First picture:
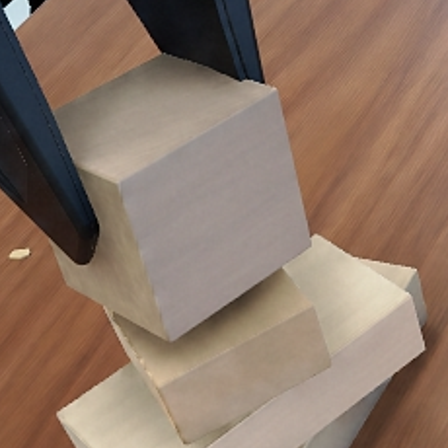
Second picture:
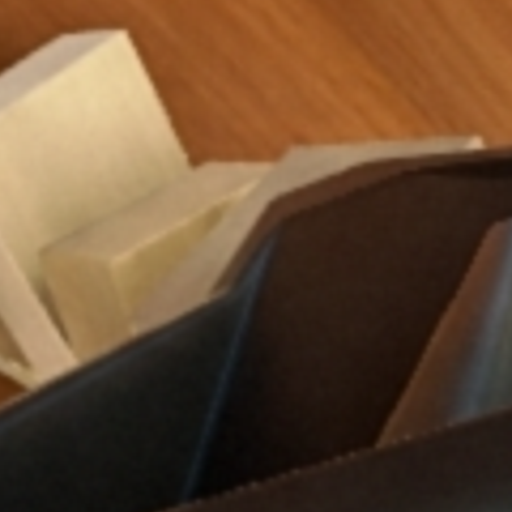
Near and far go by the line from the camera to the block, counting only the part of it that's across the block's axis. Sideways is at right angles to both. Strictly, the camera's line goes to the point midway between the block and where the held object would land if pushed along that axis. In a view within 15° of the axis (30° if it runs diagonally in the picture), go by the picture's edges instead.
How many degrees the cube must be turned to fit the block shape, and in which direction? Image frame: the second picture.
17.5° clockwise
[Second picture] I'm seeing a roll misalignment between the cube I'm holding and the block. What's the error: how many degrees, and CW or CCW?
17.5° CCW
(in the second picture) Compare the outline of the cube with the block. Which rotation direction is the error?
Counterclockwise
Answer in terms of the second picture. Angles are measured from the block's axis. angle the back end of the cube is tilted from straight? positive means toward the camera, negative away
+7.4°
